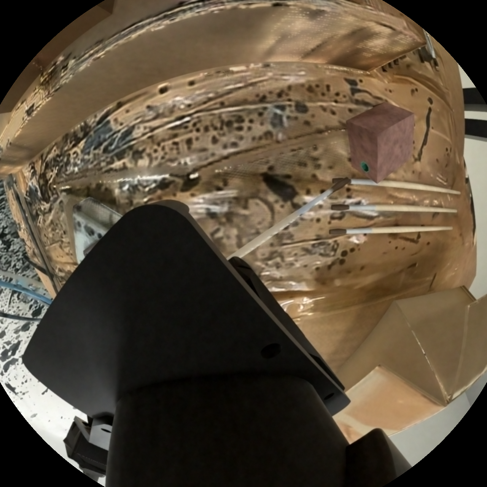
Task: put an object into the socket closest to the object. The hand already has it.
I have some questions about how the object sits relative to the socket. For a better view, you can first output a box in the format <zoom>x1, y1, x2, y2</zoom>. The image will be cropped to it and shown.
<zoom>300, 130, 400, 230</zoom>
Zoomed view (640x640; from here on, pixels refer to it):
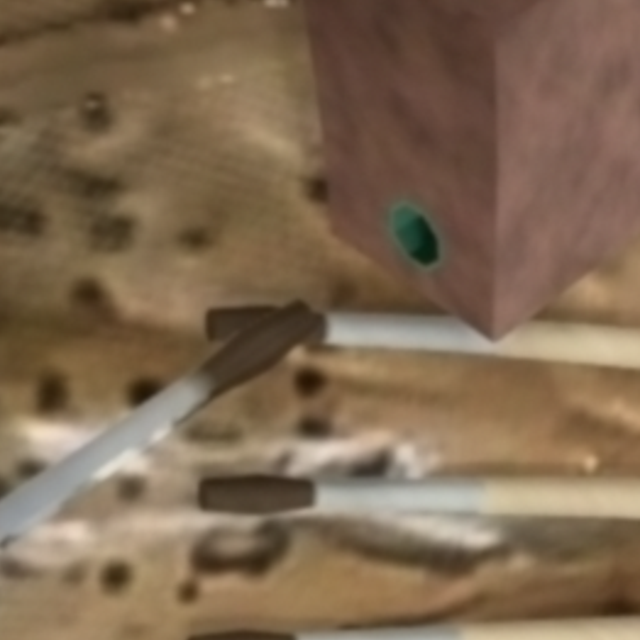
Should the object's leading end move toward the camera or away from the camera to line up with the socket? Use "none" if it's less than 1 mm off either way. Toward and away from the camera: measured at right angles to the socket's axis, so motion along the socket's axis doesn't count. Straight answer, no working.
toward
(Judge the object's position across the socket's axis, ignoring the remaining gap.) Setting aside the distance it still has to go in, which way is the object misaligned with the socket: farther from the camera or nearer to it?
Farther
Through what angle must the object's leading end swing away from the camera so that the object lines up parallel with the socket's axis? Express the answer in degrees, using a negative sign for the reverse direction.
0
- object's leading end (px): (304, 314)
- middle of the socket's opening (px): (415, 236)
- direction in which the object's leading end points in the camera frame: [0.82, -0.56, -0.12]
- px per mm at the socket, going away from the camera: 5.1
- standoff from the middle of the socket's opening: 13 mm
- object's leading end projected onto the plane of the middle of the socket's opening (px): (382, 262)
